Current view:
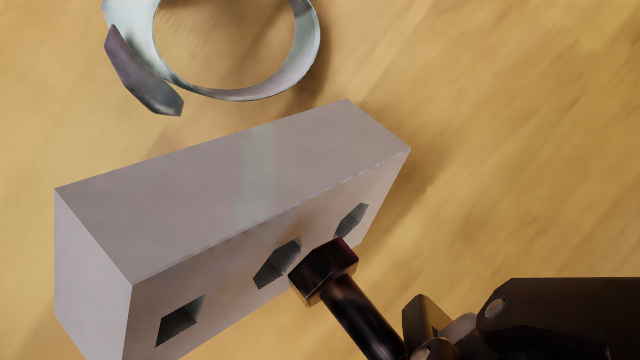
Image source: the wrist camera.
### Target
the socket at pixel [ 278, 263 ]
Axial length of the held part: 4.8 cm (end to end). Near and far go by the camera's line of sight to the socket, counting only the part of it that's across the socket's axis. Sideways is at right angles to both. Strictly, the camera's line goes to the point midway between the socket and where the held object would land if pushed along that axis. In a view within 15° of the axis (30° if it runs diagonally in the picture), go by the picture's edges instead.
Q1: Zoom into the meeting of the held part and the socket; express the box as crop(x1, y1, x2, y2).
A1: crop(130, 60, 430, 360)
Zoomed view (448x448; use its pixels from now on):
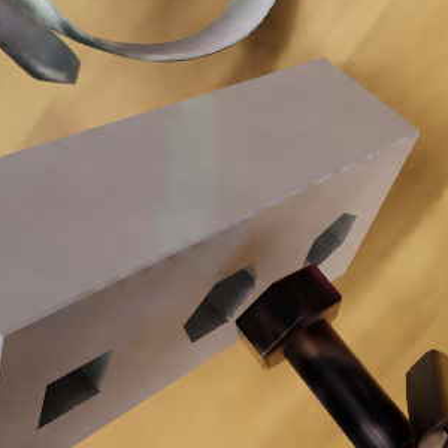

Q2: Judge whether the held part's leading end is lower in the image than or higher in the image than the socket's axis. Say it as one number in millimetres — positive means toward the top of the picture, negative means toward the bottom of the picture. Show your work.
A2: Leading end at (272, 296), socket at (222, 303)
Gap along the axis ≈ 10.6 mm
Pushed straight in, it lands at (237, 263)
Its miss has a component of 39.5 px toward the top of the picture
Scale that way ≈ 4.69 px/mm
Offset = 39.5 / 4.69 = 8.4 mm
Answer: 8.4

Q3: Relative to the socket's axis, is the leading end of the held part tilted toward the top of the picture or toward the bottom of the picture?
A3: up

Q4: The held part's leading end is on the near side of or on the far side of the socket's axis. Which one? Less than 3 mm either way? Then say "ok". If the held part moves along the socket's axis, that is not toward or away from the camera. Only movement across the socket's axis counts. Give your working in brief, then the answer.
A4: Leading end at (272, 296), socket at (222, 303)
Gap along the axis ≈ 10.6 mm
Pushed straight in, it lands at (237, 263)
Its miss has a component of 17.6 px to the near side
Scale that way ≈ 1.63 px/mm
Offset = 17.6 / 1.63 = 10.8 mm
Answer: near side

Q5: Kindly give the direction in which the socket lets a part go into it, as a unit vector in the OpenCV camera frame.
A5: [-0.69, -0.61, 0.39]

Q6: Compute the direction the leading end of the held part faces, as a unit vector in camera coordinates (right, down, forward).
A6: [-0.62, -0.71, 0.35]

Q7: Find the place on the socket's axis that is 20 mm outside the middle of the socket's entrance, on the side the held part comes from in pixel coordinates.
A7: (285, 367)

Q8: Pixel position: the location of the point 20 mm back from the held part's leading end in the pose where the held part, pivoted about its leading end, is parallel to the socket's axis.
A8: (342, 365)

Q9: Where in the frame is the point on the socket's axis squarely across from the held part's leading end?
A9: (255, 336)
